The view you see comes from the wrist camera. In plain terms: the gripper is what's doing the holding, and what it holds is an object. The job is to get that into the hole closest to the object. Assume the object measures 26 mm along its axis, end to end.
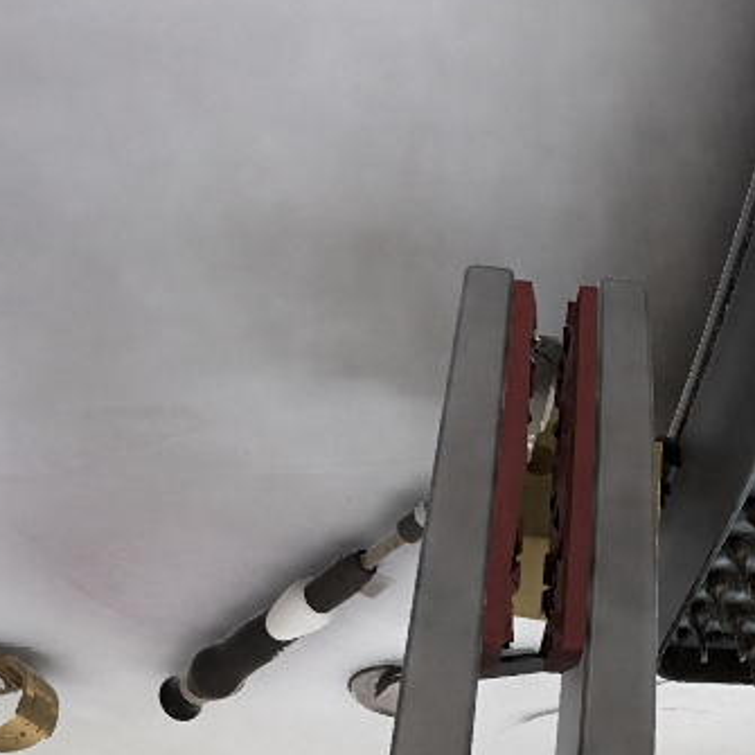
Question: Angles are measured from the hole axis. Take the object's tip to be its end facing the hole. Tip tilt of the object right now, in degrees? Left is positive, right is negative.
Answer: -3°
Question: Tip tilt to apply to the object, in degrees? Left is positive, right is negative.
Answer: +3°
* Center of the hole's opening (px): x=538, y=459
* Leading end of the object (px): x=524, y=452
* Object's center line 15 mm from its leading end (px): x=536, y=397
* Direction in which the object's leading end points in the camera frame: [-0.05, 0.50, 0.87]
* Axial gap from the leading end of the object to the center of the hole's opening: 1.3 mm
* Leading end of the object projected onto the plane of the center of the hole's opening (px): x=522, y=457
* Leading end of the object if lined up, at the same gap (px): x=540, y=455
